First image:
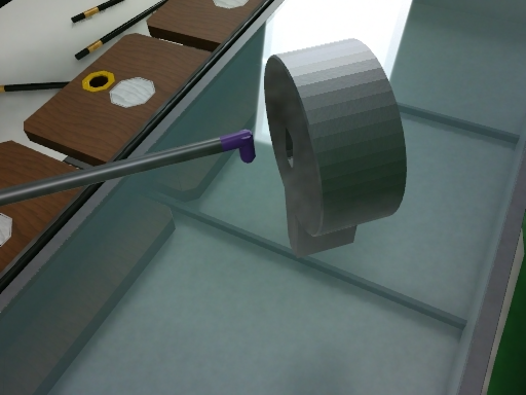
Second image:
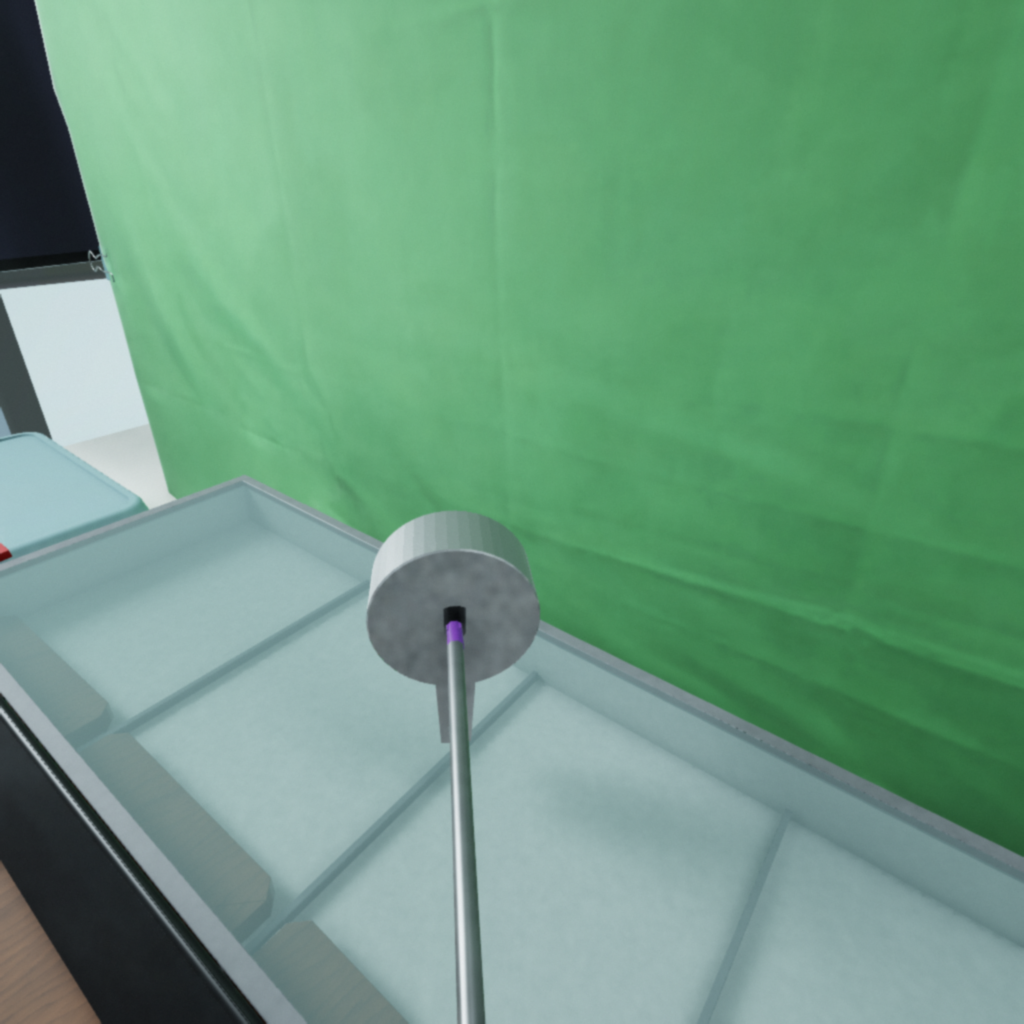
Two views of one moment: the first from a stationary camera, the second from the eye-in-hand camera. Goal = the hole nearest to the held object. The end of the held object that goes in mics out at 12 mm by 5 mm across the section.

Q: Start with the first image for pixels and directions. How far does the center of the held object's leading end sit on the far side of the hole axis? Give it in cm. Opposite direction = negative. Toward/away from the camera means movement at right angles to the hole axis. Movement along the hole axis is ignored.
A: -0.37
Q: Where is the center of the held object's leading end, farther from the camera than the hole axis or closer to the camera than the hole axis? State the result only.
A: Closer
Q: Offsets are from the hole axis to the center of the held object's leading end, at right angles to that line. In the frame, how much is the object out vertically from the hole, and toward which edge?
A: 3.9 mm, toward the top edge
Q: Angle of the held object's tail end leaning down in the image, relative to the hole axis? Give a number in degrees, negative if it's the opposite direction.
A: 0
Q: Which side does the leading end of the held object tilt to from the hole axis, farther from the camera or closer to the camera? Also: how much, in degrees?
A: 1° closer
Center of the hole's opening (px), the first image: [289, 148]
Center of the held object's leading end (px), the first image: [253, 145]
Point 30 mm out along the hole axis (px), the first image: [203, 169]
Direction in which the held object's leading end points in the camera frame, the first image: [0.96, -0.25, 0.12]
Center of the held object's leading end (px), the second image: [455, 633]
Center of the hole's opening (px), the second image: [454, 622]
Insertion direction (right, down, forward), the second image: [-0.12, -0.49, 0.87]
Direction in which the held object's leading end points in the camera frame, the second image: [-0.11, -0.49, 0.86]
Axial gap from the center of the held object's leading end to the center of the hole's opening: 1.22 cm
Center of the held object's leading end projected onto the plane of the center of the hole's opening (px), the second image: [454, 610]
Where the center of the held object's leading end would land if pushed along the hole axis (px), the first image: [288, 136]
